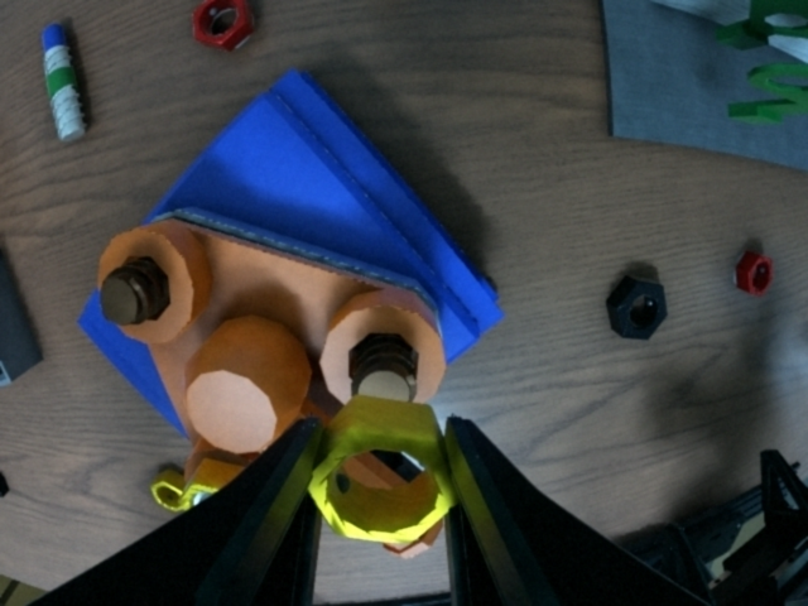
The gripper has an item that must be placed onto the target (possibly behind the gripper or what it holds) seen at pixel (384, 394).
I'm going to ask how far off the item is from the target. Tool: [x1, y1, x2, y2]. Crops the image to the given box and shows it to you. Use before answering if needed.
[250, 300, 470, 520]
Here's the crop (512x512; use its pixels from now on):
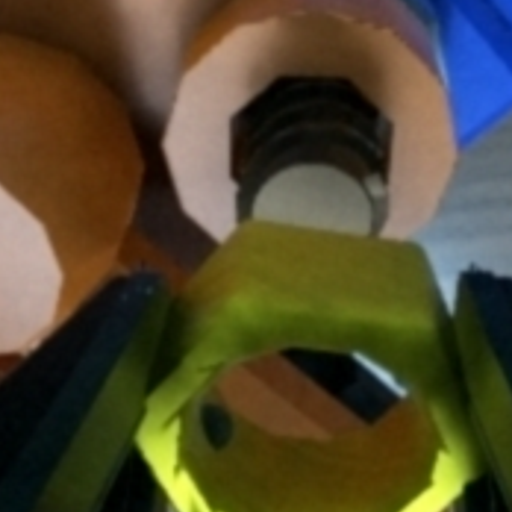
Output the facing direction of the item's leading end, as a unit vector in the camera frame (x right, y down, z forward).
[-0.03, -0.23, 0.97]
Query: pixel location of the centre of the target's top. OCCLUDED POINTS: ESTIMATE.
[312, 218]
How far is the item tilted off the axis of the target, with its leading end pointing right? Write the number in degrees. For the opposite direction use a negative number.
1
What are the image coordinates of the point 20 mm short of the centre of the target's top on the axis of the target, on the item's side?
[312, 308]
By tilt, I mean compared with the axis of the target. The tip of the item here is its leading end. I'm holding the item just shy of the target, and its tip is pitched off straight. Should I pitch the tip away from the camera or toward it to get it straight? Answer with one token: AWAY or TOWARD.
TOWARD
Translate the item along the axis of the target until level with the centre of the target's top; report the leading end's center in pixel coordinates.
[310, 218]
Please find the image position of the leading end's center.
[311, 354]
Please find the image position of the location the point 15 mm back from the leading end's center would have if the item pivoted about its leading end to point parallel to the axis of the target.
[312, 453]
